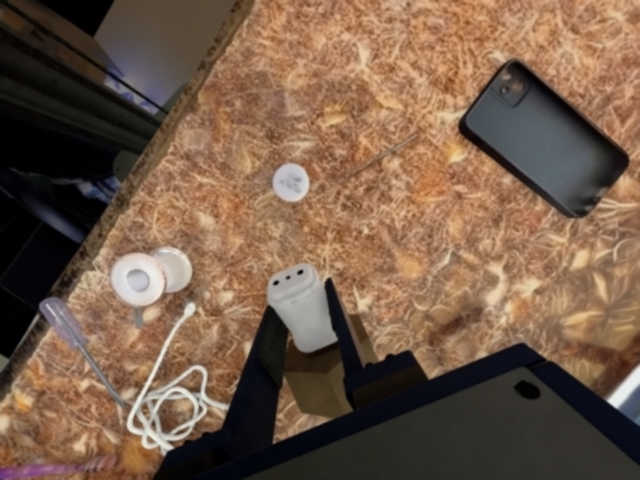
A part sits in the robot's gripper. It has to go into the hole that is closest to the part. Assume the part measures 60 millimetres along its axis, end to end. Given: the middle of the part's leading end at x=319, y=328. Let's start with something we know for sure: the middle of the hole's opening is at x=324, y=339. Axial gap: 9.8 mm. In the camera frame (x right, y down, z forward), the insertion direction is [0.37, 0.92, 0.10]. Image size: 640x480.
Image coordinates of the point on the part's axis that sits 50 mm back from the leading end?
x=294, y=287
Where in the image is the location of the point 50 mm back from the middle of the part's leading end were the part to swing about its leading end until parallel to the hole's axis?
x=296, y=272
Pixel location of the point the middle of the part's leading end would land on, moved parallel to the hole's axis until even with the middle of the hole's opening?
x=324, y=339
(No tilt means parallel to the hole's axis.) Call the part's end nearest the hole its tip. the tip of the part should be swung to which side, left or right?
left
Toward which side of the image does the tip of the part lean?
Right
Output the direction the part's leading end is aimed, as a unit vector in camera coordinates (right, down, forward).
[0.36, 0.79, 0.50]
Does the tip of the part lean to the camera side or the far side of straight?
It leans to the far side, by 24°.
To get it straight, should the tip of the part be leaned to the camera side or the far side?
Lean it 24° to the camera side.
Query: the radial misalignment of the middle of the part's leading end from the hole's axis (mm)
0.3 mm
